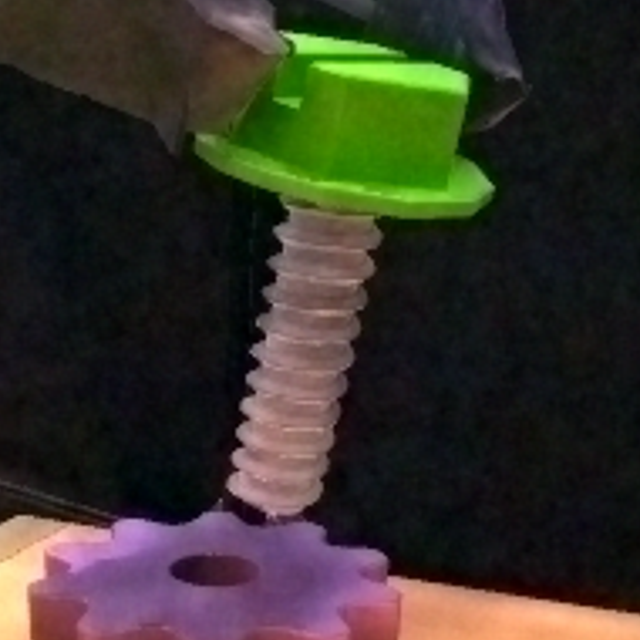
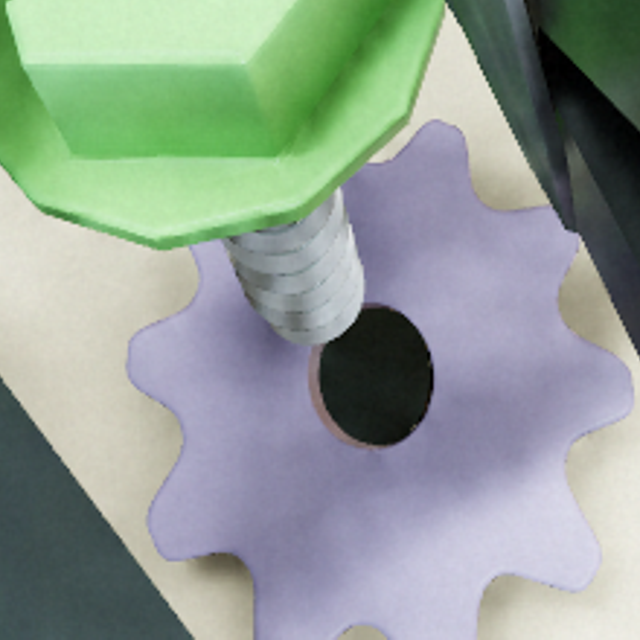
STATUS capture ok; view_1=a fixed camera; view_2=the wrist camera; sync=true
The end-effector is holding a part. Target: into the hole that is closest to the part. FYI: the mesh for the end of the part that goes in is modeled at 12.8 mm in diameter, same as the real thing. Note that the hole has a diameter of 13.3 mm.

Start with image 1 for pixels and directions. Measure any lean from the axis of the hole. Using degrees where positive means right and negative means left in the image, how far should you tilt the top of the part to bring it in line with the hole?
-8°

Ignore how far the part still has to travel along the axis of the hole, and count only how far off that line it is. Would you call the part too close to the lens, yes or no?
Yes

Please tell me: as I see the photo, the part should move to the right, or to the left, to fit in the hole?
To the left

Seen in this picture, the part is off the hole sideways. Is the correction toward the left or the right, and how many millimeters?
Toward the left, 7 mm

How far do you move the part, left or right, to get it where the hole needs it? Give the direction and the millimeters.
7 mm left

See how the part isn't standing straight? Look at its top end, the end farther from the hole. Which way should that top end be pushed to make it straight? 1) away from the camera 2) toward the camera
1

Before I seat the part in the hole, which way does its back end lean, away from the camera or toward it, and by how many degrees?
Toward the camera, by 17 degrees.

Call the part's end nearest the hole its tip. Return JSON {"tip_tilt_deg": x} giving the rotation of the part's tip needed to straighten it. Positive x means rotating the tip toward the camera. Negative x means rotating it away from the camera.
{"tip_tilt_deg": 17}
